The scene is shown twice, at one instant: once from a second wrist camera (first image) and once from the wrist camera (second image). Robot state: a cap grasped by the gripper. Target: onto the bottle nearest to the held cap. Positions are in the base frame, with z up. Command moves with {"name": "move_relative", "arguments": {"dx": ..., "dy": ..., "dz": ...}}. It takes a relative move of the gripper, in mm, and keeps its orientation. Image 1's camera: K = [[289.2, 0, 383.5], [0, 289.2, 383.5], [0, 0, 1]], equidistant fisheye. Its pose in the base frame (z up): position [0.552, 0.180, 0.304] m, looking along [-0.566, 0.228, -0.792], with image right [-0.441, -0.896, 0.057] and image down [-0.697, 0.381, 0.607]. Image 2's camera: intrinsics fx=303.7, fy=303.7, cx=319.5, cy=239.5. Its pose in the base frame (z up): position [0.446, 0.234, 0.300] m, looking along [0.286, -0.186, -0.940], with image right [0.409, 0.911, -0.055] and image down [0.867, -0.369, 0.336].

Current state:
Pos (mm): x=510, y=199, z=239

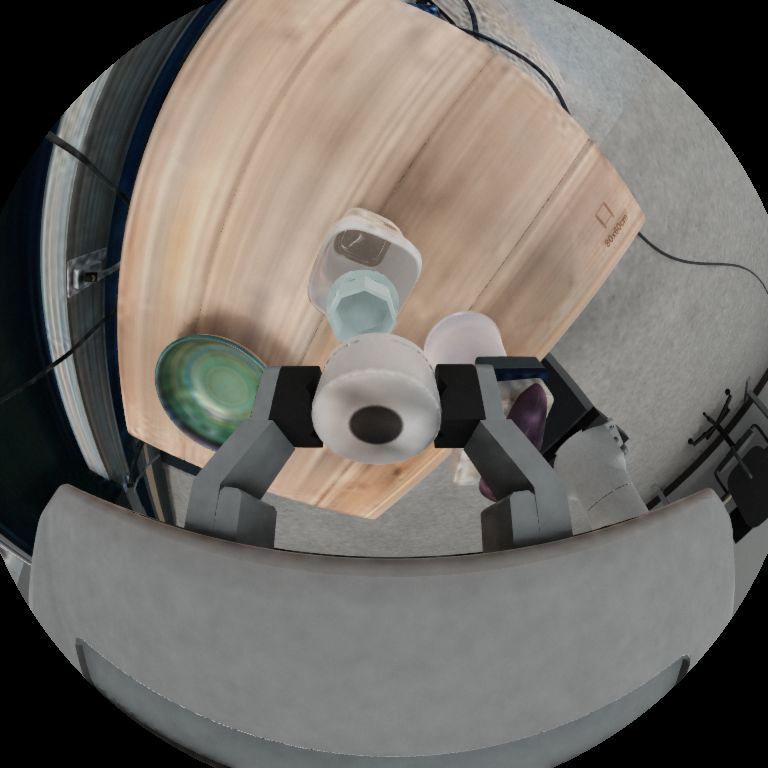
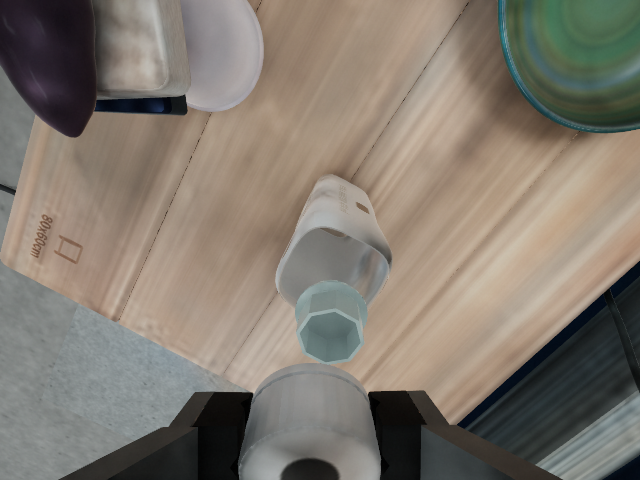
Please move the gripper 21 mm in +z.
{"name": "move_relative", "arguments": {"dx": 0, "dy": 0, "dz": 21}}
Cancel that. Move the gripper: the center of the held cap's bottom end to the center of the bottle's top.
{"name": "move_relative", "arguments": {"dx": 5, "dy": 3, "dz": -34}}
